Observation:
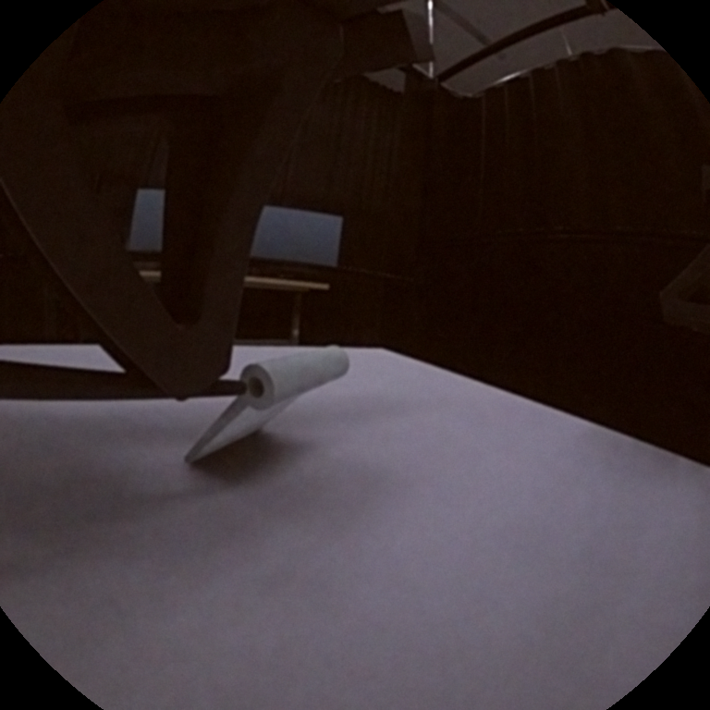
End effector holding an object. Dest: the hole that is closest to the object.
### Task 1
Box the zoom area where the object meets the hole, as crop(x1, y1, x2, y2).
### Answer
crop(180, 320, 290, 430)
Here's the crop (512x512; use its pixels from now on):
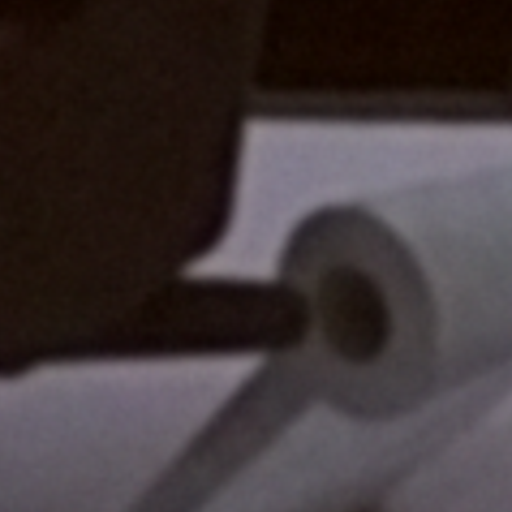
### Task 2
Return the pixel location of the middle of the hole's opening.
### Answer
(352, 315)
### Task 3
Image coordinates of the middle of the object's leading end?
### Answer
(302, 316)
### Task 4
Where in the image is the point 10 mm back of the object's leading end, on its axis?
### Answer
(163, 316)
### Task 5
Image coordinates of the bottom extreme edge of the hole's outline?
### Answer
(367, 364)
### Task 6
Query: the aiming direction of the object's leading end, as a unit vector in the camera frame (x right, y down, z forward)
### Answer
[0.45, 0.08, 0.89]
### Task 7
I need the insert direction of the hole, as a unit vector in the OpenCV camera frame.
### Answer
[0.40, -0.13, 0.91]
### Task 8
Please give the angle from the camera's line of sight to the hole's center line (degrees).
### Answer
45
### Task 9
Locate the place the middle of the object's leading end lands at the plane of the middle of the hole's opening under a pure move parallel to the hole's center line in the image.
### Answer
(349, 302)
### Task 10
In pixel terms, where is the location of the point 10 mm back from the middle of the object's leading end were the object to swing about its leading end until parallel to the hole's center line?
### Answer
(171, 357)
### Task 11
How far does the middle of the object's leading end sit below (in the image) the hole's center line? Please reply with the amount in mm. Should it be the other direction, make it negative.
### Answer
-0.7
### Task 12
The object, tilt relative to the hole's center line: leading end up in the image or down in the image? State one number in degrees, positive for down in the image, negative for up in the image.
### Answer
12
